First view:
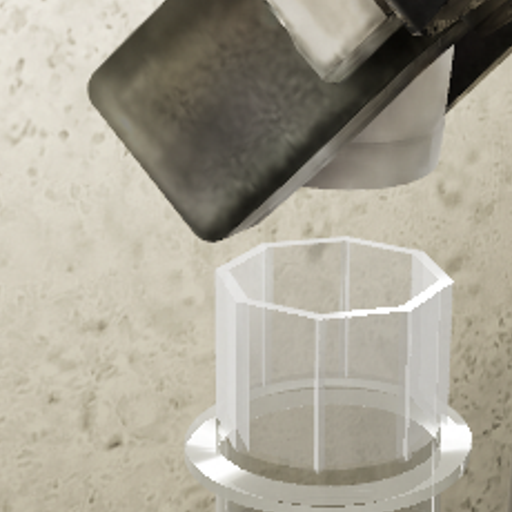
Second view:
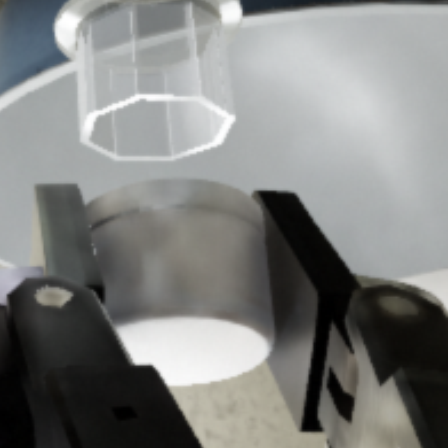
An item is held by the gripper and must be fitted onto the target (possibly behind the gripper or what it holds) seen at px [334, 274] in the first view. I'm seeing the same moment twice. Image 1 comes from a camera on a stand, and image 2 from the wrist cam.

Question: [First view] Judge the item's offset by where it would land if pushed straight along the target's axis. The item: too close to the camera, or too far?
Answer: Too far

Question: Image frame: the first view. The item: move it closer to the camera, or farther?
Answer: Closer

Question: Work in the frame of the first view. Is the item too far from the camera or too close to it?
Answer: Too far from the camera, by 1 mm.

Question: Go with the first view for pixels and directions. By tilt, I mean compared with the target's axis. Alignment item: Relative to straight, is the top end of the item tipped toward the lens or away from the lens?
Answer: The top end is tipped 2.5° toward the lens.

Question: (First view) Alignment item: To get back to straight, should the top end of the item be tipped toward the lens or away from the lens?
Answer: The top end should be tipped 2.5° away from the lens.

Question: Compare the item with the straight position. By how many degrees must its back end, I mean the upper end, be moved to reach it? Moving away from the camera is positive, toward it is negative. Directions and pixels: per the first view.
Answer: +2.5°

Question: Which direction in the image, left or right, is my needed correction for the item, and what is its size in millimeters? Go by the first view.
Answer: Right, 4 mm

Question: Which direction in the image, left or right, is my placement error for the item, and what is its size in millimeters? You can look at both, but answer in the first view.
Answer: Left, 4 mm

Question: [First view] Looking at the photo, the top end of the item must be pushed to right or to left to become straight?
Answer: left

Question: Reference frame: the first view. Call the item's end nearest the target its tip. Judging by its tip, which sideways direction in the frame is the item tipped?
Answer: Left

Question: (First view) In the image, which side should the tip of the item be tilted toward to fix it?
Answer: Right
